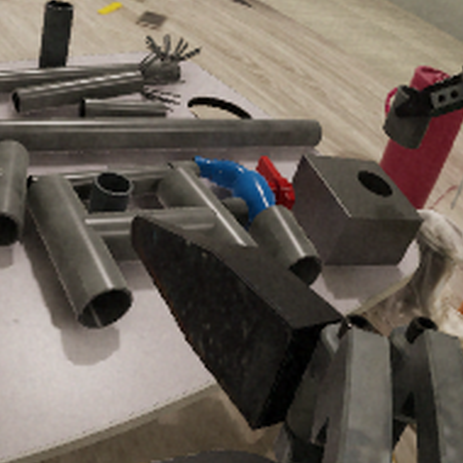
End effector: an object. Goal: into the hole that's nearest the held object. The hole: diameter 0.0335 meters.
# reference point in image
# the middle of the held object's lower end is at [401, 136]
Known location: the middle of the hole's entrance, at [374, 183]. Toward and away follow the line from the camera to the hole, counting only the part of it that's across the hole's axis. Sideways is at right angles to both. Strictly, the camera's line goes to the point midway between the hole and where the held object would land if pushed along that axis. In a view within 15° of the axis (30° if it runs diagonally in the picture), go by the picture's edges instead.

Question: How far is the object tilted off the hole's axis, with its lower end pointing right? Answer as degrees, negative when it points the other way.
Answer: -1
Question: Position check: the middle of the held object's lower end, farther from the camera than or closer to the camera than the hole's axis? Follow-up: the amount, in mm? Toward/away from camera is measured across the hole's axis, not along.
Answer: Unclear from this view: somewhere between 23.0 mm closer and 3.0 mm closer. I'd look again from closer, or from another side.
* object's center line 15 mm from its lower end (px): [408, 118]
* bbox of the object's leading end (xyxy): [382, 124, 419, 149]
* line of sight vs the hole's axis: 67°
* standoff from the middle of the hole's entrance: 45.3 mm
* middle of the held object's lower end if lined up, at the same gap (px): [397, 131]
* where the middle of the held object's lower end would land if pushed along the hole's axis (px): [377, 189]
